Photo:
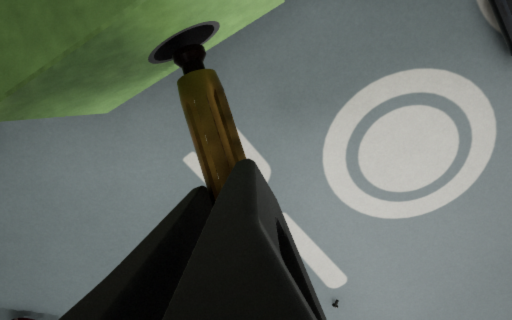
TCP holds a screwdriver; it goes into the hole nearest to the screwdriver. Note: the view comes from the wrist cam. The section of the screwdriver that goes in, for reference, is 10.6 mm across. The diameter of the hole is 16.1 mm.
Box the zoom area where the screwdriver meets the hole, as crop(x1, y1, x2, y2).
crop(70, 0, 310, 240)
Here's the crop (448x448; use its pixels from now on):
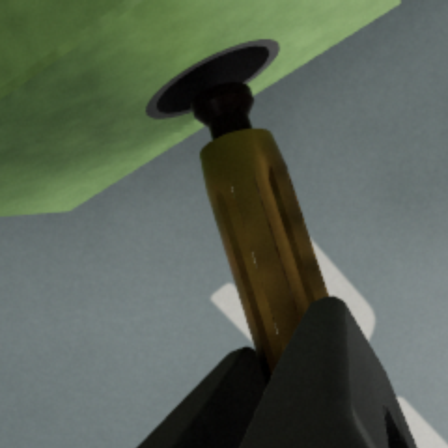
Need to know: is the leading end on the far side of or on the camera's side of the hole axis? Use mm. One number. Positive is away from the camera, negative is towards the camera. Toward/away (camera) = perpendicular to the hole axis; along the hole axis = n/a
0
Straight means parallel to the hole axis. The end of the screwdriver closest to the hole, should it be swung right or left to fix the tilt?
It should be swung left.
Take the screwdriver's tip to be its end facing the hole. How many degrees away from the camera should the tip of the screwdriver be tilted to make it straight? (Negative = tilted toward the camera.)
-10°
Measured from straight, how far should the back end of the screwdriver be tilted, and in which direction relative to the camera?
10°, away from the camera
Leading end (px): (220, 96)
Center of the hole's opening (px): (213, 80)
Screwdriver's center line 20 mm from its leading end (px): (266, 241)
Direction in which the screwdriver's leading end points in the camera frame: [-0.31, -0.94, 0.15]
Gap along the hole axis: 2 mm
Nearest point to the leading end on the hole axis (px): (221, 96)
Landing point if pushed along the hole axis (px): (212, 80)
